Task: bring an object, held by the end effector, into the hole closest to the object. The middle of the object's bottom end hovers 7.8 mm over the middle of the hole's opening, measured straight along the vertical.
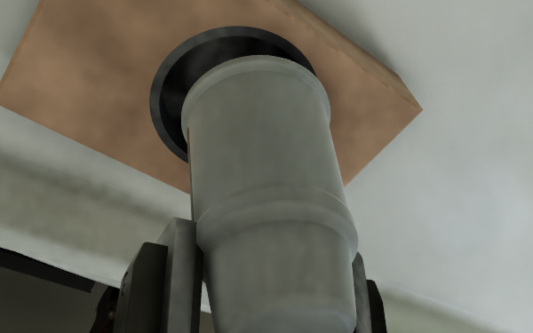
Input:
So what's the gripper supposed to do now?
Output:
Tilt the object's tail end 8° towards the camera, pivoting on its leading end. Move the object 5.7 mm left. Then push it straight in.

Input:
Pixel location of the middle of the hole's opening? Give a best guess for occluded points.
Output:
(236, 107)

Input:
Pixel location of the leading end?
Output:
(255, 116)

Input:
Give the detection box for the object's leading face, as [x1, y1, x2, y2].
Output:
[181, 53, 328, 168]

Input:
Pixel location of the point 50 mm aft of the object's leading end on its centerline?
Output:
(275, 253)

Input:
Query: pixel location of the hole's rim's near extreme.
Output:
(225, 36)

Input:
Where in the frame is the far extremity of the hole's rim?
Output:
(245, 167)

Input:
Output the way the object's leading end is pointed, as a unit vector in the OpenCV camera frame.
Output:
[-0.09, -0.69, 0.72]

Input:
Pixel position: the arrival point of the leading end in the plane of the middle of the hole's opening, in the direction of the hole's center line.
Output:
(253, 104)

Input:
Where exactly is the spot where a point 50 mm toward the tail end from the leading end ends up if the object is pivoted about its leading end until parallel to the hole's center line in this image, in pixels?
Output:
(275, 233)
